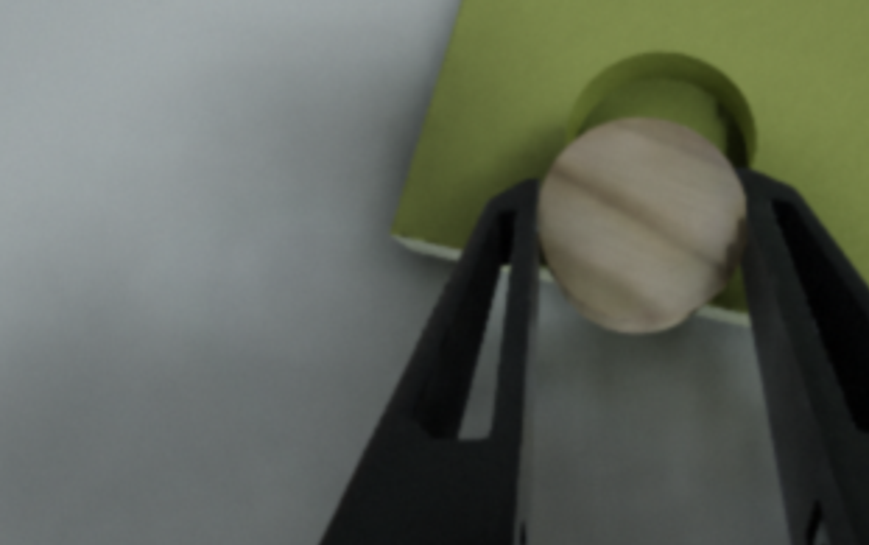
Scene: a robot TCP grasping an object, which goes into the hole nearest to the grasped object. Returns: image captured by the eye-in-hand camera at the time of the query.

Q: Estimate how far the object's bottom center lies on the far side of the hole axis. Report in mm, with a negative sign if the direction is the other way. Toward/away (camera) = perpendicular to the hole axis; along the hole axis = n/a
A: -22.1
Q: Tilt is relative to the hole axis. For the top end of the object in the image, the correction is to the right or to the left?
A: left
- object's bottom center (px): (634, 242)
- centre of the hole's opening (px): (659, 137)
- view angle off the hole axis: 20°
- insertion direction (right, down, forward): [0.11, 0.29, 0.95]
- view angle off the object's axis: 11°
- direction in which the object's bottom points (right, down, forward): [0.05, 0.27, 0.96]
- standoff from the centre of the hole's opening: 6.7 mm
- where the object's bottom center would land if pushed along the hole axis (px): (635, 250)
